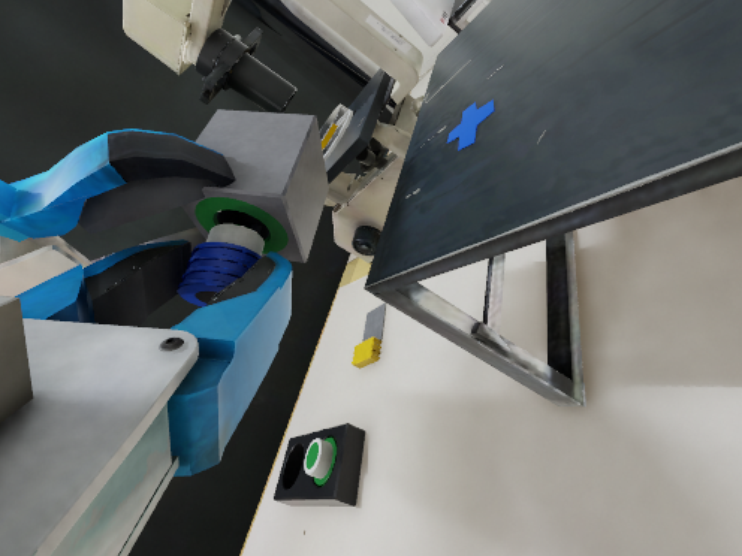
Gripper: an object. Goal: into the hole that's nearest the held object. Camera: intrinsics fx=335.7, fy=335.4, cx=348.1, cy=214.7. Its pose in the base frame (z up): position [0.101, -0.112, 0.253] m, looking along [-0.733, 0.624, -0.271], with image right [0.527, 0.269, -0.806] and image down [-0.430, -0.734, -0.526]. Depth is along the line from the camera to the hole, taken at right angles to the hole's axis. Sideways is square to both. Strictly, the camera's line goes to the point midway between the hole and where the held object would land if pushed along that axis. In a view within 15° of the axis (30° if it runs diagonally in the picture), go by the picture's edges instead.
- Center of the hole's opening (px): [242, 227]
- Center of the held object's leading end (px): [238, 237]
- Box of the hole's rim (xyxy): [214, 210, 269, 243]
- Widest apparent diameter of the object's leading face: 56 px
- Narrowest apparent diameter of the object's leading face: 25 px
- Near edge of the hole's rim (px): [248, 214]
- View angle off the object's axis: 63°
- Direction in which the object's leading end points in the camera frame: [0.08, -0.82, 0.57]
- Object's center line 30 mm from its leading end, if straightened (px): [217, 282]
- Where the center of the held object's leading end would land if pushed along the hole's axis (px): [242, 227]
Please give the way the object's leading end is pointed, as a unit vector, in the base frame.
[-0.02, 0.98, 0.21]
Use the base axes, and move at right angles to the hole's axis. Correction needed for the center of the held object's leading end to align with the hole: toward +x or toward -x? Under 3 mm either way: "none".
none
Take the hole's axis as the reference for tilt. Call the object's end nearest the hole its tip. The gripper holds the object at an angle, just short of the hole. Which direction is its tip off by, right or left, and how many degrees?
Left, 6 degrees
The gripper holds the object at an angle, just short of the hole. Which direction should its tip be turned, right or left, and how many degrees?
Right, 6 degrees
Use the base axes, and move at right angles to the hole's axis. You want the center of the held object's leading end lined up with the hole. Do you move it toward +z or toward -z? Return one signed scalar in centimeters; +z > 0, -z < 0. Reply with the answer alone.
0.01
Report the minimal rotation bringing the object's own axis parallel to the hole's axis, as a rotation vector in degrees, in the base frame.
[-6, 0, -1]
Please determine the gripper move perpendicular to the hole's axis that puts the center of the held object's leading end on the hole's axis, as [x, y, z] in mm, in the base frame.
[-0.2, 0.0, 0.1]
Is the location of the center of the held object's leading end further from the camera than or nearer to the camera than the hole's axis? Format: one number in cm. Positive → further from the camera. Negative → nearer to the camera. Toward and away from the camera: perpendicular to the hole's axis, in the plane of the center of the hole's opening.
-0.01
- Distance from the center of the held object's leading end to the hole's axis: 0.02 cm
